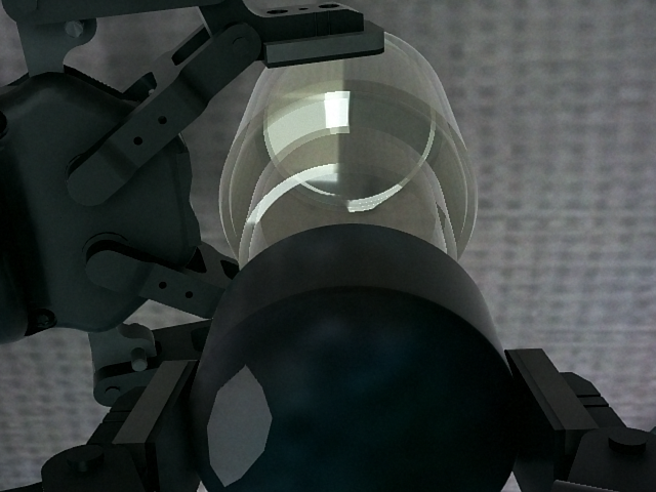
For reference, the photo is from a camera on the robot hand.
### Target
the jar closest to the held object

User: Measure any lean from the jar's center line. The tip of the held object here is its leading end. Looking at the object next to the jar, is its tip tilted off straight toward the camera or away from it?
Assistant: Its tip is tilted off away from the camera.
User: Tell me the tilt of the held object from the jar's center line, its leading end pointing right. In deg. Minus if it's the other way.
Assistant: 0
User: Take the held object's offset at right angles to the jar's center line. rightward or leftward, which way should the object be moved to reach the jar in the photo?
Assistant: leftward
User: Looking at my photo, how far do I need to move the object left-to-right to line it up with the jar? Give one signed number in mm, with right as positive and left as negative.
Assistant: -0.9 mm
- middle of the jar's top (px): (347, 265)
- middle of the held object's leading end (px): (351, 354)
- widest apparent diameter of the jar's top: 219 px
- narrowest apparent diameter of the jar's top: 192 px
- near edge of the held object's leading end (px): (351, 222)
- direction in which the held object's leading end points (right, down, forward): [0.02, -0.41, 0.91]
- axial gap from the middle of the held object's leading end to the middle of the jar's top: 37.7 mm
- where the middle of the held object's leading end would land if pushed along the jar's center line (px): (351, 266)
